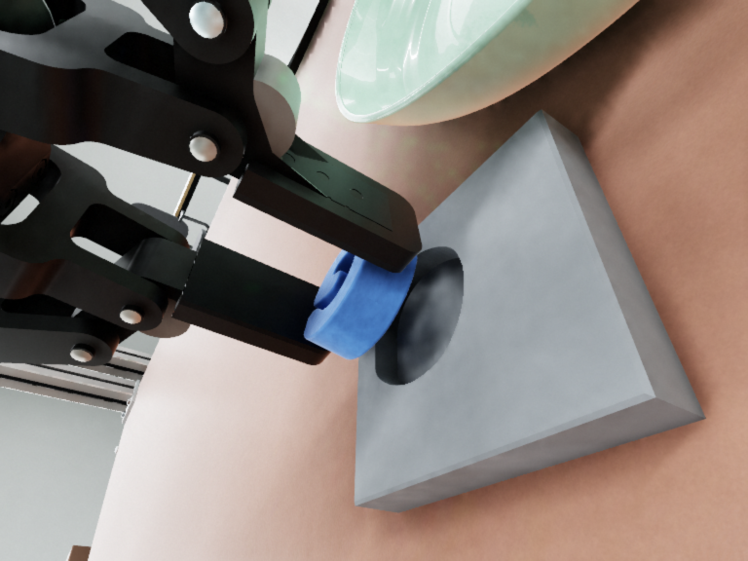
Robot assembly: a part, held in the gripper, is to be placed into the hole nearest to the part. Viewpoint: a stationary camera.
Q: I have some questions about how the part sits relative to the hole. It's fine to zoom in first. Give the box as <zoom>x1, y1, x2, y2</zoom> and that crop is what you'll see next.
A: <zoom>320, 210, 560, 450</zoom>
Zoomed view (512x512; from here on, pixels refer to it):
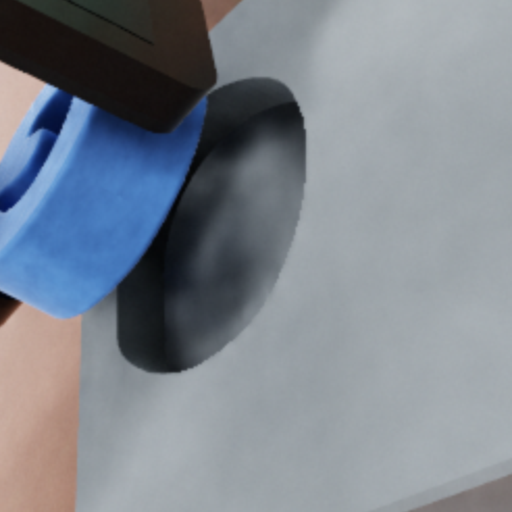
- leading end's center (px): (125, 197)
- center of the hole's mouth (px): (199, 224)
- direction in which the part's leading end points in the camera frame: [0.84, 0.48, 0.27]
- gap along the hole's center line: 7 mm
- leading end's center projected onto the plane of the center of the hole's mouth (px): (173, 216)
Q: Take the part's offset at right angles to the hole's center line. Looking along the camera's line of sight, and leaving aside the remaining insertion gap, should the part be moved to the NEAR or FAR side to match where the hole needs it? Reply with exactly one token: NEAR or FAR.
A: NEAR
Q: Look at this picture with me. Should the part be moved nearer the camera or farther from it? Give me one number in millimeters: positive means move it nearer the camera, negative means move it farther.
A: +6 mm
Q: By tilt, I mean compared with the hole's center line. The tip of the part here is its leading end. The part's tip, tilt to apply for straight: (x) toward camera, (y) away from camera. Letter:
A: y
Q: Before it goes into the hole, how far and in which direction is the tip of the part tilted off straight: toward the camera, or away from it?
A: 9° toward the camera
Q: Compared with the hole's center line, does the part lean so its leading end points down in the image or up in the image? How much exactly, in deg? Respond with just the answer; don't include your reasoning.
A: down, 7°
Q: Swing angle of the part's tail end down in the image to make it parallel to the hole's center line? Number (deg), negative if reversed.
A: 7
